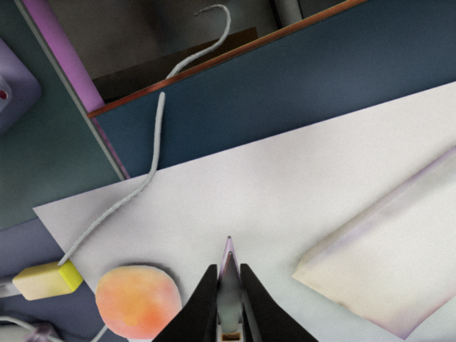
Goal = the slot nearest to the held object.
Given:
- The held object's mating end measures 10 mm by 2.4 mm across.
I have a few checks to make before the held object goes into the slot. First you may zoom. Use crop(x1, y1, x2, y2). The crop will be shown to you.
crop(190, 242, 290, 342)
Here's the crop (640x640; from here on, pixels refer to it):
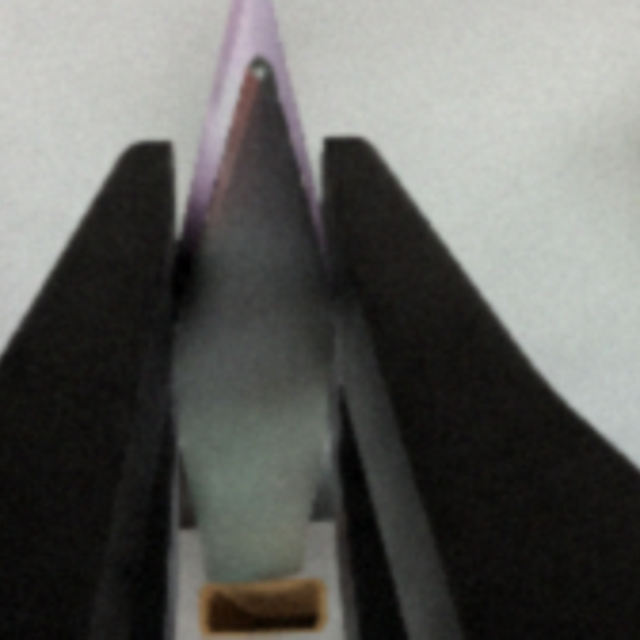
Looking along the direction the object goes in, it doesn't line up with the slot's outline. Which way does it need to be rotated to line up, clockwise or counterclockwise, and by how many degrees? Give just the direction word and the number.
clockwise 4
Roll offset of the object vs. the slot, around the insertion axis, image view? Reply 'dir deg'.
ccw 4
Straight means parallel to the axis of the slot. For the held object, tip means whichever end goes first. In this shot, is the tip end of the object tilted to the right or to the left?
It's tilted to the left.
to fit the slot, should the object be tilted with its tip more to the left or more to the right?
right
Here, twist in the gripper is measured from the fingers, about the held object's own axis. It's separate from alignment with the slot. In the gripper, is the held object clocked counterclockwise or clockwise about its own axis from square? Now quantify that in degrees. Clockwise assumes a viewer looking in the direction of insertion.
counterclockwise, 2°
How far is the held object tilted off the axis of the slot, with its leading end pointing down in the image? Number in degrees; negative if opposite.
-1
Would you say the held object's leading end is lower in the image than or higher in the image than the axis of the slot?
higher
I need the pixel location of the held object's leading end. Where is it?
[253, 570]
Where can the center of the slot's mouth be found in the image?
[262, 607]
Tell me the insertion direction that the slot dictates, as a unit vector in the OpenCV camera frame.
[0.26, 0.65, 0.71]
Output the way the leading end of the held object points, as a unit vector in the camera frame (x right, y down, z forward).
[0.00, 0.66, 0.75]
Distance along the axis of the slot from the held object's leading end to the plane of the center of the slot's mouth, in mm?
3.0 mm
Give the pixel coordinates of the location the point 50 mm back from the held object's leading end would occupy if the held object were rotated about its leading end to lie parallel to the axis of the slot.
[89, 447]
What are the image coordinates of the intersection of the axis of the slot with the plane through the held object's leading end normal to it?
[254, 602]
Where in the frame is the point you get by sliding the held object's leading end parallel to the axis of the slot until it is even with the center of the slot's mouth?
[260, 576]
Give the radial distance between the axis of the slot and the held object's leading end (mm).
2.8 mm
